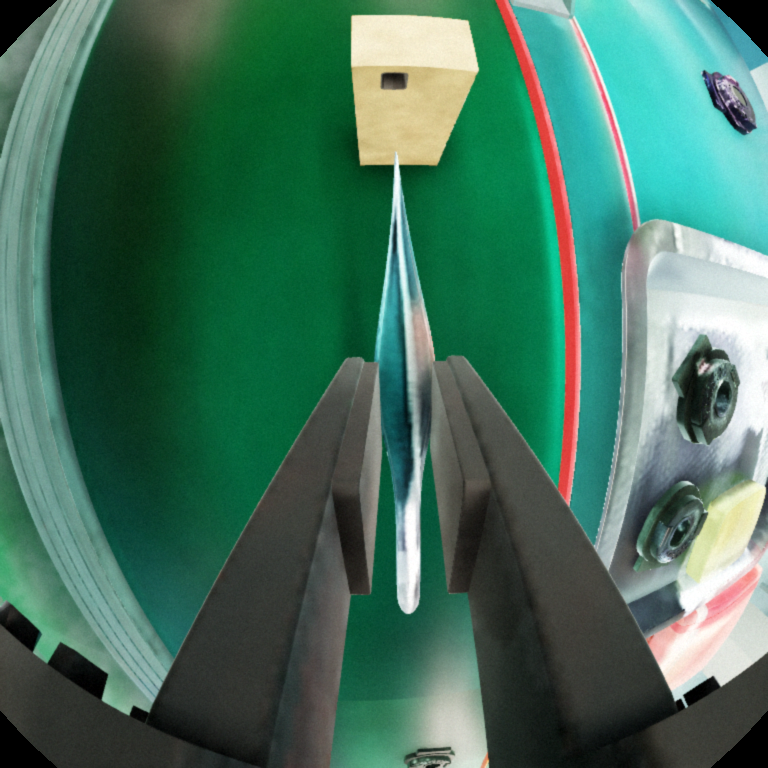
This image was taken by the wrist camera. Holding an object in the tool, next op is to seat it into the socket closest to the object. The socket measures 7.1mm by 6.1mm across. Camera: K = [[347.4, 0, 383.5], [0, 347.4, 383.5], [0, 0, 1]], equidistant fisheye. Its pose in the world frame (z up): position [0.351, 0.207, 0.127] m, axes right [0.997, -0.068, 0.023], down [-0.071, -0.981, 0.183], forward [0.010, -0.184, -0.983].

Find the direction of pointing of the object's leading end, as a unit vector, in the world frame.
[0.03, 1.00, 0.03]

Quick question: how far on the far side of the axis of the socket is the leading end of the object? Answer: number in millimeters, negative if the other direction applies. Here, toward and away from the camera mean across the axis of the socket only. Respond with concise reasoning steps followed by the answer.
Leading end at (396, 154), socket at (394, 81)
Gap along the axis ≈ 24.1 mm
Pushed straight in, it lands at (392, 77)
Its miss has a component of 3.6 px to the near side
Scale that way ≈ 2.25 px/mm
Offset = 3.6 / 2.25 = 1.6 mm
Final answer: -1.6

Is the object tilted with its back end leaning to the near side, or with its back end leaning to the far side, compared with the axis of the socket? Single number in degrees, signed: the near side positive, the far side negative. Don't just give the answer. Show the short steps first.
If it were straight, the object would be seen about 63° from end-on
It's seen about 65° from end-on
Its back end leans 65 - 63 = 2° to the far side, so its leading end points to the near side
Final answer: -2

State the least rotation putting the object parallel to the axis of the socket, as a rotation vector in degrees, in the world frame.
[-2, 0, -1]

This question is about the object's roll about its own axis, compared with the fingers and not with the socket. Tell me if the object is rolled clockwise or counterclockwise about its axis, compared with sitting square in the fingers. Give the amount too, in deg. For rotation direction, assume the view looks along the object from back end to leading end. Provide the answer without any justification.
5° counterclockwise

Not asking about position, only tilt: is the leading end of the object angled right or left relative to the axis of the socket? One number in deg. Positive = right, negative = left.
0

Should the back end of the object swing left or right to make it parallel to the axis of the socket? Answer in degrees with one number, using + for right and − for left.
0

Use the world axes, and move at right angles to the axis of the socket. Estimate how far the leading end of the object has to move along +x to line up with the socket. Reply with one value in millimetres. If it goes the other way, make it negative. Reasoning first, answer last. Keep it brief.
Move right ≈ 0.4 mm, along [1.00, -0.04, 0.08]
Move to the far side ≈ 1.6 mm, along [0.08, 0.00, -1.00]
x: 0.4 × 1.0 + 1.6 × 0.08 = 0.5 mm
Final answer: 0.5

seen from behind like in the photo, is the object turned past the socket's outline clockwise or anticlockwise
anticlockwise

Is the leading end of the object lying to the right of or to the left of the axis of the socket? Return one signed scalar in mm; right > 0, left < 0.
-0.4

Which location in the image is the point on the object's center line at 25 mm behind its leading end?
(401, 257)

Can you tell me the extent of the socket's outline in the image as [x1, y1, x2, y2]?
[381, 73, 407, 89]

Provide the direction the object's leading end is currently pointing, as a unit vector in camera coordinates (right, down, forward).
[-0.04, -0.98, -0.21]

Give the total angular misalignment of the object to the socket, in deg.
2
